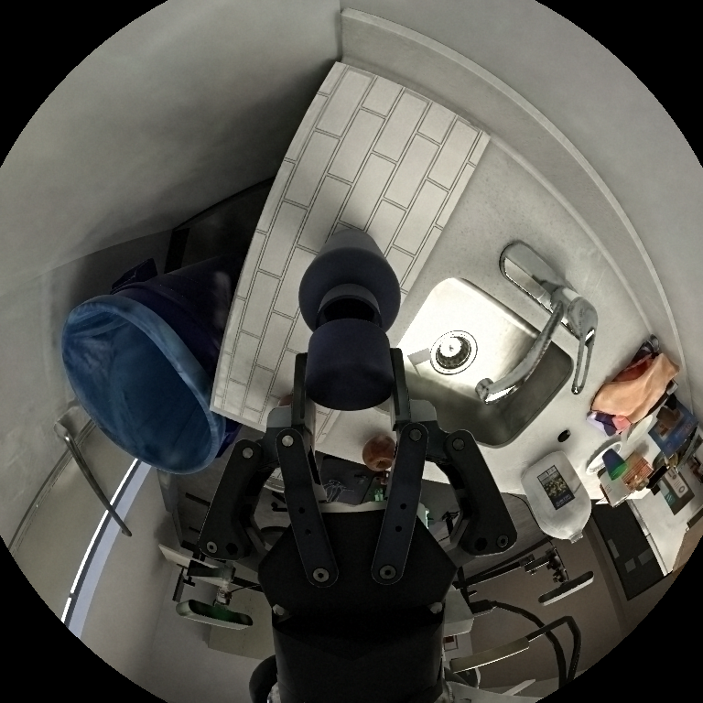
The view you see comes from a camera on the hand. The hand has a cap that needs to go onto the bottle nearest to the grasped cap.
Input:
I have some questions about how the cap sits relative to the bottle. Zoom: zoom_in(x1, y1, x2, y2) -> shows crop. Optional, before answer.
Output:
zoom_in(270, 290, 420, 440)
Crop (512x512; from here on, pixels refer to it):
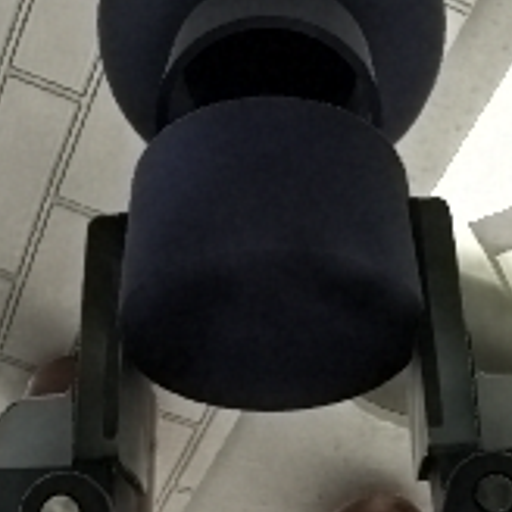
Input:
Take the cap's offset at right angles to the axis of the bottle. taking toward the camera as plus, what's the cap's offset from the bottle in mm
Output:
-6.9 mm
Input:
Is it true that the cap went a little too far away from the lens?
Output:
Yes
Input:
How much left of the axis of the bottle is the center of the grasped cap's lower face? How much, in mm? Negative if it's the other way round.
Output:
-0.4
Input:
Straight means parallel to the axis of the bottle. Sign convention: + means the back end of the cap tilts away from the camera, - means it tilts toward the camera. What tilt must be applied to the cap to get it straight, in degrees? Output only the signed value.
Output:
-20
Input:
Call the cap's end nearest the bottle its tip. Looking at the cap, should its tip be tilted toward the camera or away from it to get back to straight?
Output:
away
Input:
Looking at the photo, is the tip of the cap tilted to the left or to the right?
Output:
To the left.
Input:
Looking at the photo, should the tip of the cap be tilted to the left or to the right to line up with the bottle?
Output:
To the right.
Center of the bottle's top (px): [269, 123]
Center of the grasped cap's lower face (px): [269, 192]
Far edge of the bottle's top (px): [266, 222]
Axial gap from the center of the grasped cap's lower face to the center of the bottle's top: 10.1 mm
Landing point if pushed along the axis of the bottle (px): [270, 162]
